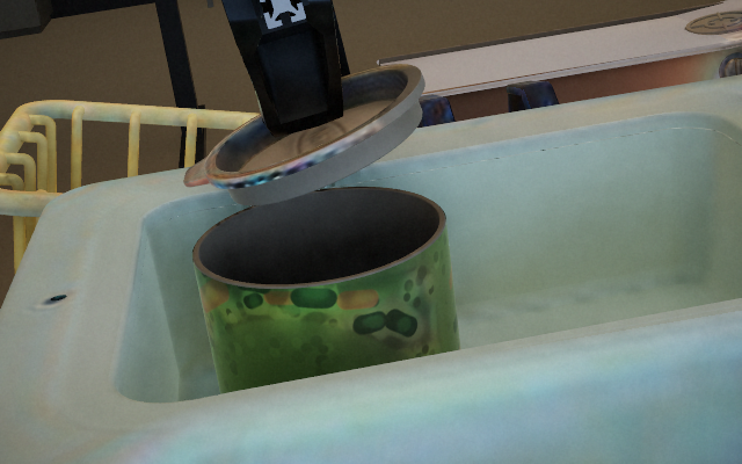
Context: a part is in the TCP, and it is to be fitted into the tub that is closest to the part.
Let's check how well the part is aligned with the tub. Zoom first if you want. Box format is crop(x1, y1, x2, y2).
crop(80, 0, 480, 400)
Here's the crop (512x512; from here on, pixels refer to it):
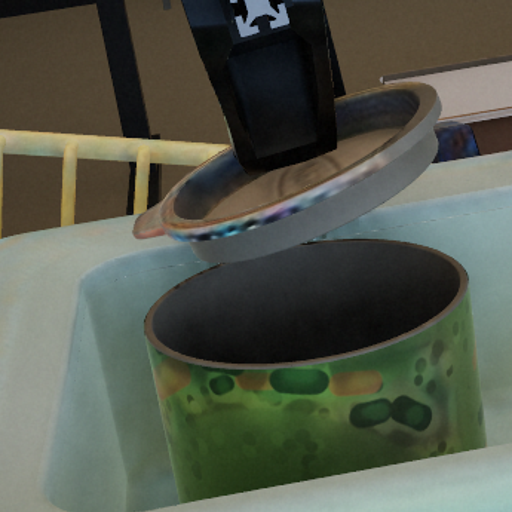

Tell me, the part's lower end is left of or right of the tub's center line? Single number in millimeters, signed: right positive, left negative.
4.4

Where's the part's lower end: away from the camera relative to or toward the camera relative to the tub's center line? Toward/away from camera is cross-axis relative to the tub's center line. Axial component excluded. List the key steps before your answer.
Leading end at (312, 195), tub at (305, 296)
Gap along the axis ≈ 11.4 mm
Pushed straight in, it lands at (320, 247)
Its miss has a component of 46.4 px away from the camera
Scale that way ≈ 1.75 px/mm
Offset = 46.4 / 1.75 = 26.5 mm
Answer: away

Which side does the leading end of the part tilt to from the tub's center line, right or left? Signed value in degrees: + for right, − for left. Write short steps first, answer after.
Leading end at (312, 195)
10 mm back along its center line: (292, 152)
If it were straight, that would be at (304, 148)
The difference has a component of 13.1 px left
At about 4.94 px/mm, that's 13.1 / 4.94 = 2.7 mm
Its tail end leans asin(2.7 / 10) = 16° that way, so its leading end points right
Answer: 16

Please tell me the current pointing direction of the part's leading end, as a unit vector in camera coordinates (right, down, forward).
[0.39, 0.85, 0.35]

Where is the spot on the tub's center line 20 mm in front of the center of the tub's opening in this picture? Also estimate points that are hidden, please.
(289, 197)
